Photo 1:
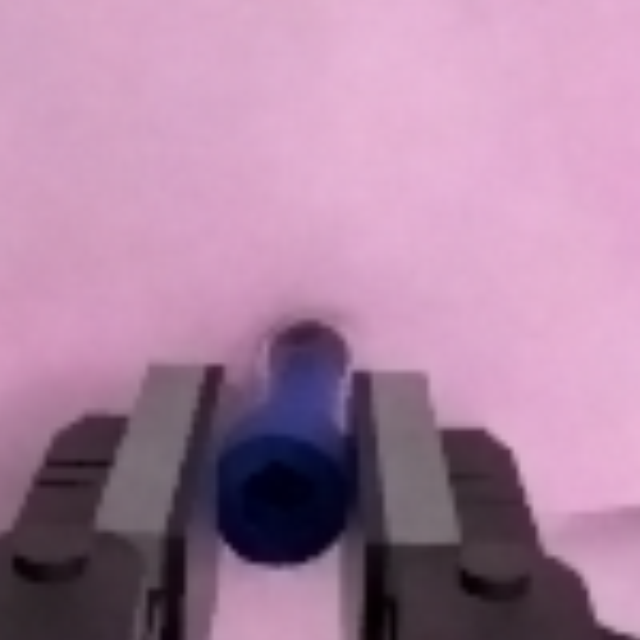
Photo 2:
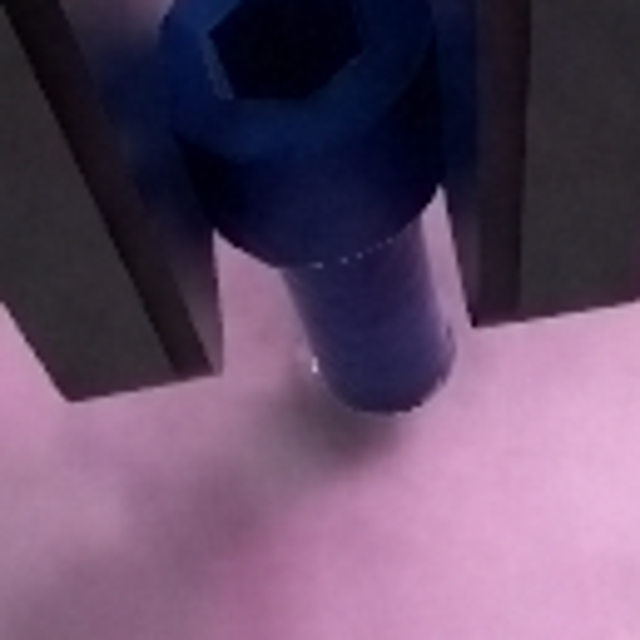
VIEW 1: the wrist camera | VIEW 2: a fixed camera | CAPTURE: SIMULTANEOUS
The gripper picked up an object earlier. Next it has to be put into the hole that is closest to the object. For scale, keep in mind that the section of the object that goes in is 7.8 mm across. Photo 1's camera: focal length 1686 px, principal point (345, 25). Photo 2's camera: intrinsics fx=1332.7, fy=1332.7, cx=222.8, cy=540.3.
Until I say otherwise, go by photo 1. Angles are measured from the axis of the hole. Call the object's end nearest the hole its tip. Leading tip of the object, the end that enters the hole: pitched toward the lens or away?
Away
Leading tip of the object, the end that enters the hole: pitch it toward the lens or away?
Toward the lens
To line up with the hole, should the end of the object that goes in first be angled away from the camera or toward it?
toward
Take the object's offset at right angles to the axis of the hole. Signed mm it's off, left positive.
0.8 mm
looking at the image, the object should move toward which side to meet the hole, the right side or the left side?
the right side
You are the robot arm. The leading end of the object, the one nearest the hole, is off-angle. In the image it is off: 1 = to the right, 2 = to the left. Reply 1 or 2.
1
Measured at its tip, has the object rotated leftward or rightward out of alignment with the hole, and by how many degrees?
Rightward, 10°
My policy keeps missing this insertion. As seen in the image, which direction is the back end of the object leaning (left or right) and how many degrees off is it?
Left, 10 degrees
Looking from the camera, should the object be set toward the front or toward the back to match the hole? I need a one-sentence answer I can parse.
It should be set toward the front.
